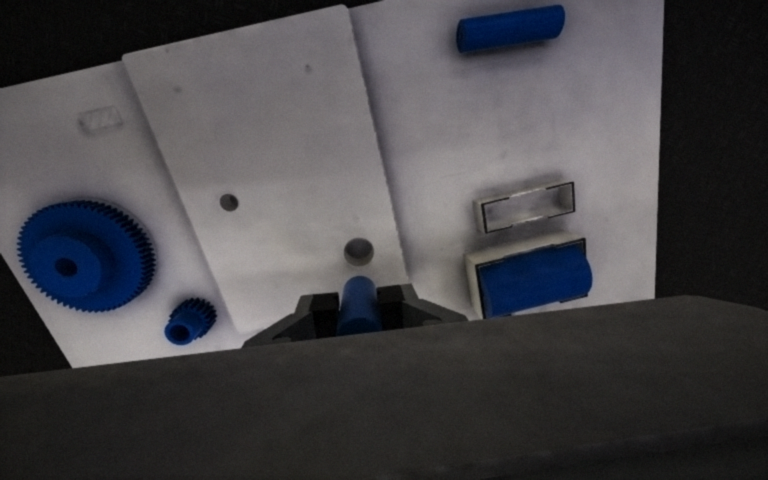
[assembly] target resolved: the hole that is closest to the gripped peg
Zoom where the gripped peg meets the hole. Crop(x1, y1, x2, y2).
crop(250, 180, 440, 370)
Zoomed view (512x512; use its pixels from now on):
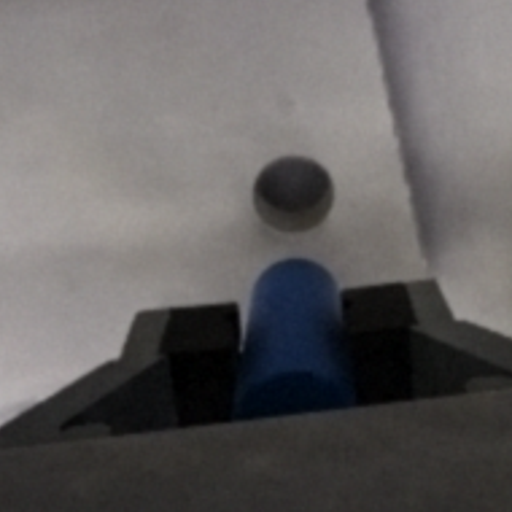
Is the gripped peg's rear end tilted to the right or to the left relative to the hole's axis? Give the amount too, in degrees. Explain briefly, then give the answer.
Leading end at (295, 300)
30 mm back along its center line: (295, 370)
If it were straight, that would be at (298, 391)
The difference has a component of 2.1 px to the left
At about 6.96 px/mm, that's 2.1 / 6.96 = 0.3 mm
Its rear end leans asin(0.3 / 30) = 1° that way, so its leading end points to the right
=> Left, 1°
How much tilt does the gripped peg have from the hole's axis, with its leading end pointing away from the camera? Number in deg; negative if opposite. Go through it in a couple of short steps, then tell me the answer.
If it were straight, the gripped peg would be seen about 25° from end-on
It's seen about 19° from end-on
Its rear end leans 25 - 19 = 6° nearer to the camera, so its leading end points further from the camera
=> 6
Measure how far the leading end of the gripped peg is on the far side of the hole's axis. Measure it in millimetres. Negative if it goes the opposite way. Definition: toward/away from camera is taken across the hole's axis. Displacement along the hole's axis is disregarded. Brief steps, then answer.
Leading end at (295, 300), hole at (293, 195)
Gap along the axis ≈ 29.9 mm
Pushed straight in, it lands at (294, 239)
Its miss has a component of 44.5 px further from the camera
Scale that way ≈ 4.46 px/mm
Offset = 44.5 / 4.46 = 10.0 mm
=> 10.0
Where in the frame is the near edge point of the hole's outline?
(292, 156)
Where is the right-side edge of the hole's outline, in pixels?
(333, 194)
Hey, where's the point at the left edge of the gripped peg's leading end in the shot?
(250, 302)
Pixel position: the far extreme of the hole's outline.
(294, 233)
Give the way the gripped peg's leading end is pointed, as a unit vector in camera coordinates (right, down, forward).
[-0.07, -0.17, 0.98]
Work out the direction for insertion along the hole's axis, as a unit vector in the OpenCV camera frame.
[-0.09, -0.28, 0.96]
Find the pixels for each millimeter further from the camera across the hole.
4.5
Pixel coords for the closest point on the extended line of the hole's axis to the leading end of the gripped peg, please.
(294, 248)
